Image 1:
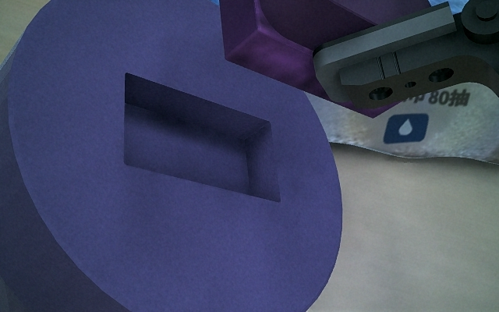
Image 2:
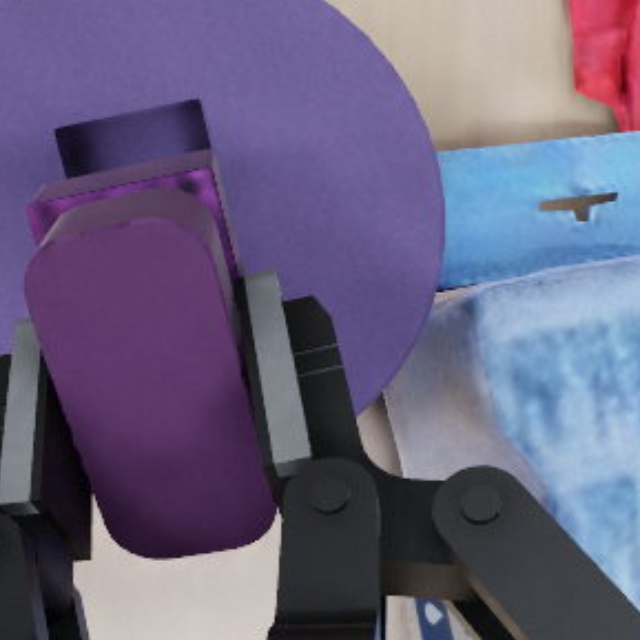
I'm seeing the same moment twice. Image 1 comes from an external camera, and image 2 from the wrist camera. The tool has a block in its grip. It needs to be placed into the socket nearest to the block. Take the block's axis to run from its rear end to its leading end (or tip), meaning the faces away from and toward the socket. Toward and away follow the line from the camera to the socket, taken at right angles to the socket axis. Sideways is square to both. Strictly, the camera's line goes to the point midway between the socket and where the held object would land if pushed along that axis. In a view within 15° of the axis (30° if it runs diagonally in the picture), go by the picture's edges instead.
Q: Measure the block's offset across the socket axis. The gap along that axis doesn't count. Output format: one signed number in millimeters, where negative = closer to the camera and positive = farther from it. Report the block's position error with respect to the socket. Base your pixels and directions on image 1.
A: 4.4

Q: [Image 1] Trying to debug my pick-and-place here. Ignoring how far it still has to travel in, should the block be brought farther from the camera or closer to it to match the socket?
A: Closer

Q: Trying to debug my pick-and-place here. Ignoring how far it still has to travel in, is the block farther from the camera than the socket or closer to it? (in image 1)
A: Farther

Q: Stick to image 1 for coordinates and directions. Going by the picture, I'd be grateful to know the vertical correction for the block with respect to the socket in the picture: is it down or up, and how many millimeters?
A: Down, 5.3 mm

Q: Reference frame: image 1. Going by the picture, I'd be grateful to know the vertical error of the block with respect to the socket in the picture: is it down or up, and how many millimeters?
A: Up, 5.3 mm

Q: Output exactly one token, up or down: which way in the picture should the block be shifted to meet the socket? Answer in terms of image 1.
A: down
